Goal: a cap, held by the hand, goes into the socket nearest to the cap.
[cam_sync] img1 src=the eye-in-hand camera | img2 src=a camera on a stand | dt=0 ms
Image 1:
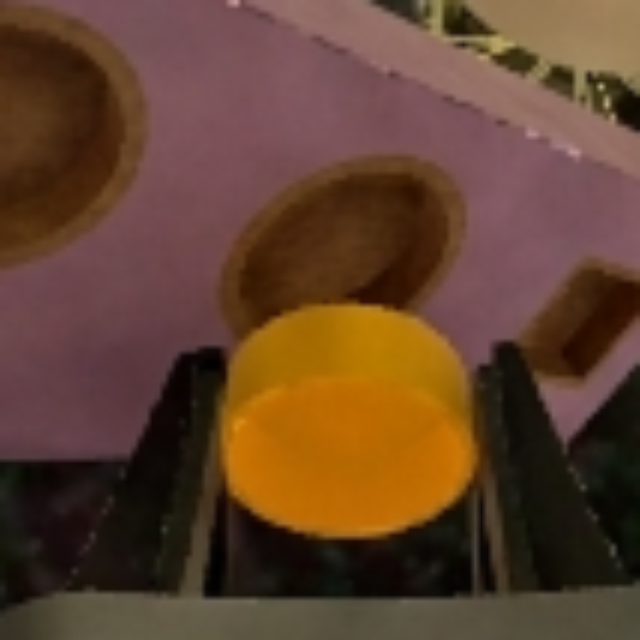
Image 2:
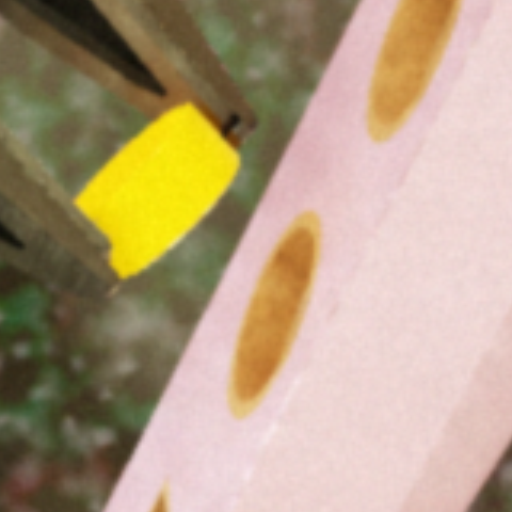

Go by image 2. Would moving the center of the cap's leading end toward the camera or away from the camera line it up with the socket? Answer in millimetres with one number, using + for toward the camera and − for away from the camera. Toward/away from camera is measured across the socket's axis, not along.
+1.3
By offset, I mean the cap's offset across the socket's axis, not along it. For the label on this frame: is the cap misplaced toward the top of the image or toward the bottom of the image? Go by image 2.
Top
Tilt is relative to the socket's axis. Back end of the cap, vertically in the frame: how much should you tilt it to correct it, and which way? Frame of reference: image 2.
25.0°, down
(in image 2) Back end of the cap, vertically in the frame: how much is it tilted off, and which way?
25.0°, up
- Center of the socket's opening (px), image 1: (346, 263)
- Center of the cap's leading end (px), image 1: (346, 384)
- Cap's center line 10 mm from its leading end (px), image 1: (345, 446)
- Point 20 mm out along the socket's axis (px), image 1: (413, 365)
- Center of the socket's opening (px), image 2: (273, 314)
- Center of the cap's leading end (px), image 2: (179, 220)
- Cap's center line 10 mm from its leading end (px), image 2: (136, 176)
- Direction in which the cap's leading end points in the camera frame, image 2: [0.68, 0.71, 0.19]
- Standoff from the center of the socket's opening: 20.1 mm
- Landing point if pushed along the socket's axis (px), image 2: (290, 262)
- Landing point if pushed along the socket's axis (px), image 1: (284, 277)
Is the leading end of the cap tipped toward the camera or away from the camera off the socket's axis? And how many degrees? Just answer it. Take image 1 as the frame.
Away, 13.2 degrees
